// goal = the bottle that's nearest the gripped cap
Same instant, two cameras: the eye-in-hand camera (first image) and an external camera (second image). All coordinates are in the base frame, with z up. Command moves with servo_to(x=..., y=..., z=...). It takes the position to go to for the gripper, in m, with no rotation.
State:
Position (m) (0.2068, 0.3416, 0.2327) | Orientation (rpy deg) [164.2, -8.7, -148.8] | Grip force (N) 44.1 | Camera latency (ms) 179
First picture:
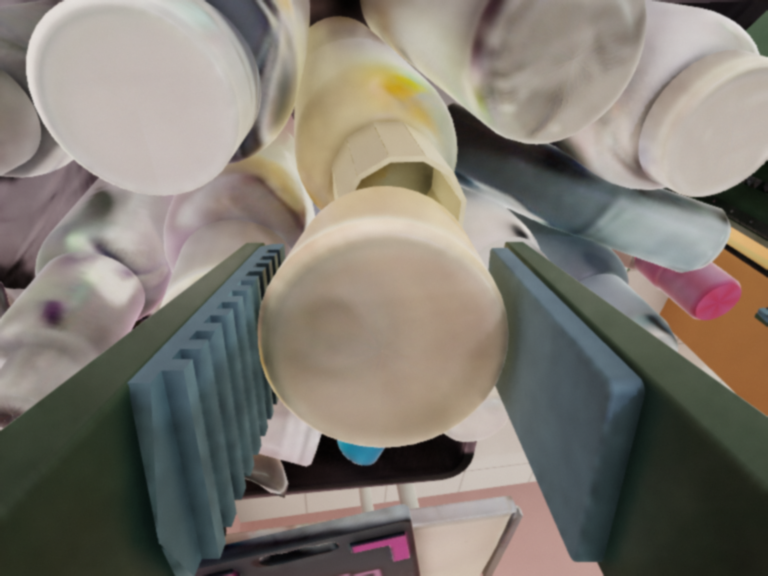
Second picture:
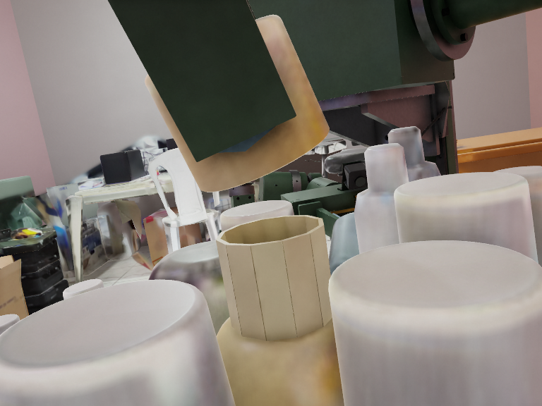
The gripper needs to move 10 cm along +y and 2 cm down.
servo_to(x=0.2068, y=0.4416, z=0.2127)

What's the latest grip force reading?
44.1 N

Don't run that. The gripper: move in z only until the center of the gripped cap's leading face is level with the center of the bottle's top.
servo_to(x=0.2068, y=0.3416, z=0.2103)
